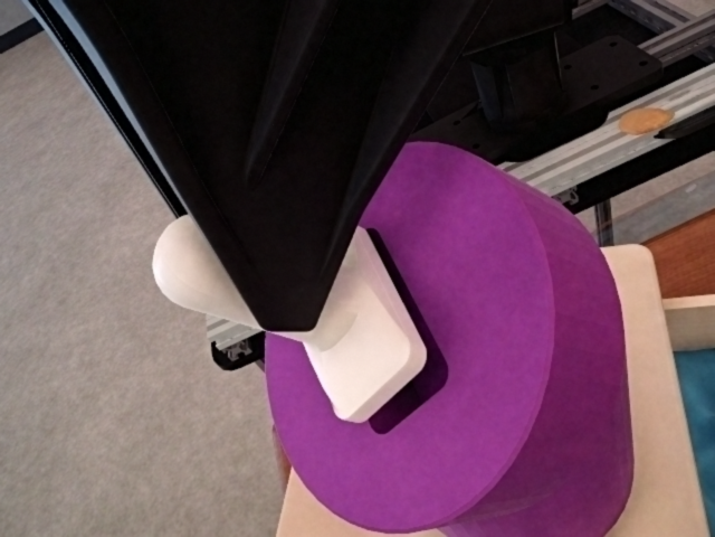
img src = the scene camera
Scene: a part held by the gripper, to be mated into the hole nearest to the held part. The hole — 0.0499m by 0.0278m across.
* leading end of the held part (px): (361, 318)
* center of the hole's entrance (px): (374, 325)
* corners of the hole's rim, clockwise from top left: (372, 221), (454, 377), (376, 441), (314, 285)
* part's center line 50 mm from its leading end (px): (179, 252)
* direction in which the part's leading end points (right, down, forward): [0.72, 0.31, 0.62]
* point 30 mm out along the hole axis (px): (280, 309)
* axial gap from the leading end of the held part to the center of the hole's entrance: 5 mm
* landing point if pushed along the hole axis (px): (375, 321)
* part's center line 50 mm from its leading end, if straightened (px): (175, 285)

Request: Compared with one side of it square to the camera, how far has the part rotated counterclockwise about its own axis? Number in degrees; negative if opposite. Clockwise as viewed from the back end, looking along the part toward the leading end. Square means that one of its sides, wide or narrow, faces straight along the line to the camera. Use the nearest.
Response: -35

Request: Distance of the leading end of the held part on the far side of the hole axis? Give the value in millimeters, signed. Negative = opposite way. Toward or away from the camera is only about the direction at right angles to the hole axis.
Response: 0

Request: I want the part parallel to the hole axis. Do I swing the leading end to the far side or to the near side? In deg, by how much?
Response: far side, 2°

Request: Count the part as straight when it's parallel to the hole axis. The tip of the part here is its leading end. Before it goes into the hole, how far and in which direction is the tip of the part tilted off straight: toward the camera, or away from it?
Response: 2° toward the camera

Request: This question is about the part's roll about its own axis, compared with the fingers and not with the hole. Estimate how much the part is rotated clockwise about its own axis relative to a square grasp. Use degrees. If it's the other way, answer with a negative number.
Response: 22

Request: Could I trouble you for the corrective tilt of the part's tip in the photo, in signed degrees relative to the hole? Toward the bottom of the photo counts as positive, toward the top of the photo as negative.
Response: -7°

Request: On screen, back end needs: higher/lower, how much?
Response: Lower, 7°

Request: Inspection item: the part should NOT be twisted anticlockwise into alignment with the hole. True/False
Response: True

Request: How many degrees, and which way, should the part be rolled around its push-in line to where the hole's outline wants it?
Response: 4° clockwise.
